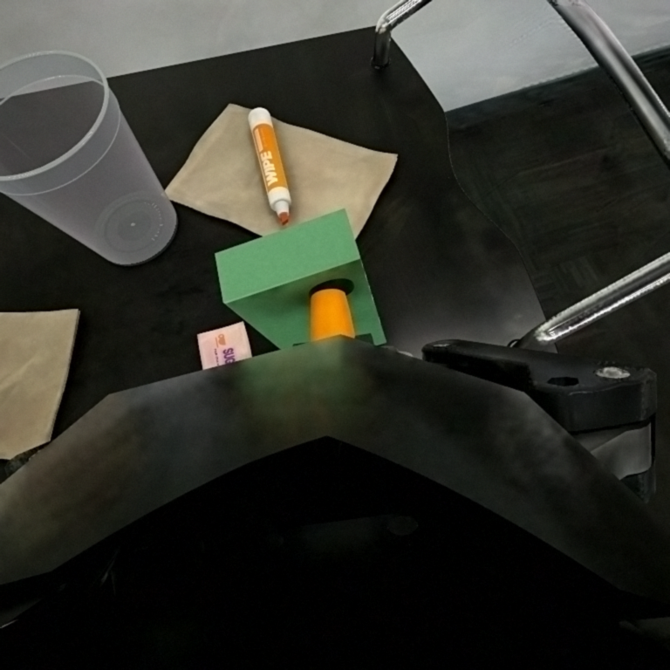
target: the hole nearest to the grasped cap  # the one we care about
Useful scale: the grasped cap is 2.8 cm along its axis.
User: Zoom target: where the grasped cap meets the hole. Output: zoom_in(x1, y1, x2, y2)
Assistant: zoom_in(230, 240, 350, 360)
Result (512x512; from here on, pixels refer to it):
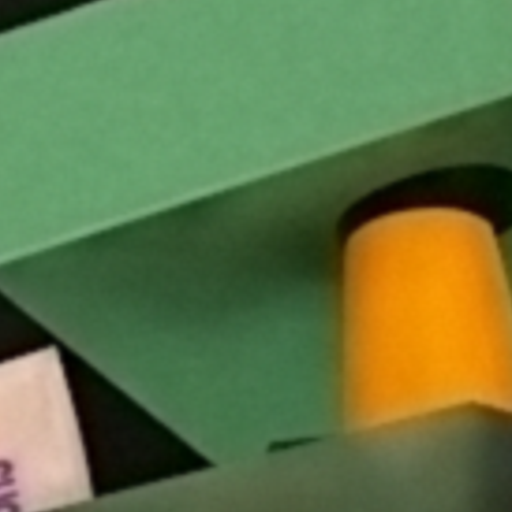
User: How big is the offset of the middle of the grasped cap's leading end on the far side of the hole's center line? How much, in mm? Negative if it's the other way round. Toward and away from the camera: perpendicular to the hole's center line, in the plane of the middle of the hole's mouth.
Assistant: -3.7
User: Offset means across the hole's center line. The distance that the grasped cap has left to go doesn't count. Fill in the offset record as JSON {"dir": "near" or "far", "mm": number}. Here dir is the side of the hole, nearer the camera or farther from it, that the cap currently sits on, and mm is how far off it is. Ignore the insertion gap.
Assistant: {"dir": "near", "mm": 3.7}
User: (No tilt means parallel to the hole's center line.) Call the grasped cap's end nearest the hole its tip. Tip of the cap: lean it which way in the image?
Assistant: Left
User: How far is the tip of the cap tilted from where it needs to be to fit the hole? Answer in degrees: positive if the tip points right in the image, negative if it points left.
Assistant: +8°
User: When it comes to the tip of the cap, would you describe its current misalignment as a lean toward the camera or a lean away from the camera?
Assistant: Toward
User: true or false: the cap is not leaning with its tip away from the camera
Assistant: true
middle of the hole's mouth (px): (433, 217)
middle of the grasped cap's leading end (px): (419, 236)
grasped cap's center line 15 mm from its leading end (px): (435, 375)
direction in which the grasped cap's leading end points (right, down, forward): [-0.11, -0.95, 0.30]
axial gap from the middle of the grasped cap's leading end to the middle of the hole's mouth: 3.4 mm
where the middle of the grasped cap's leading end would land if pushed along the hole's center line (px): (410, 207)
